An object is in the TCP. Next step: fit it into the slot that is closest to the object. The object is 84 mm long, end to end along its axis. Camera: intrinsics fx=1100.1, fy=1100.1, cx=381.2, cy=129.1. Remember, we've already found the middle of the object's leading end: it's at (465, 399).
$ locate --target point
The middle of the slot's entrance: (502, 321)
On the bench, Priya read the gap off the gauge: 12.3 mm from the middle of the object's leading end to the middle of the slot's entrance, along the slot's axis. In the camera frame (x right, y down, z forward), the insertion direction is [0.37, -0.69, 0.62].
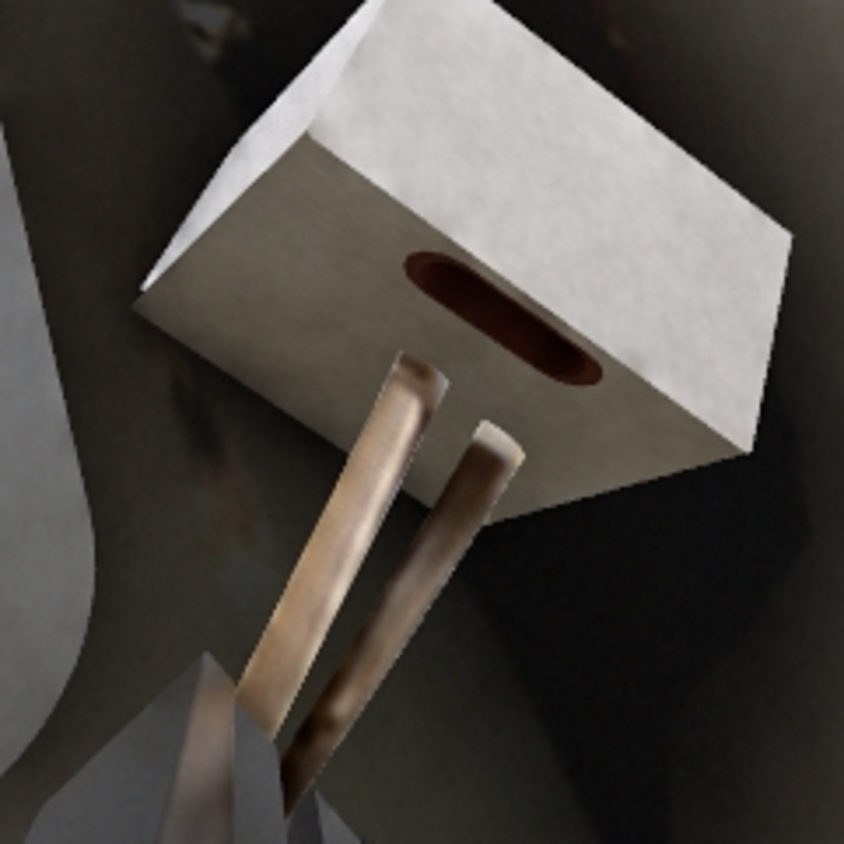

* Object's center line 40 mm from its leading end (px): (310, 683)
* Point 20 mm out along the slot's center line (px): (455, 446)
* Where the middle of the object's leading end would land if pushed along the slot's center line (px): (493, 325)
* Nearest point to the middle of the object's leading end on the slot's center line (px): (474, 395)
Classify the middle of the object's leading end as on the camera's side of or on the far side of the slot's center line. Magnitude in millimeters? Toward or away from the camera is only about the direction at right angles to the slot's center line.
Far side, 1.9 mm
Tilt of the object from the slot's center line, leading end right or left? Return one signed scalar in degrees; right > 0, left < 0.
6.6
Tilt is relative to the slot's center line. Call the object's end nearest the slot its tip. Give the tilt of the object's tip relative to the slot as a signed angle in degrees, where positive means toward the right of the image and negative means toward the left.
+6.6°
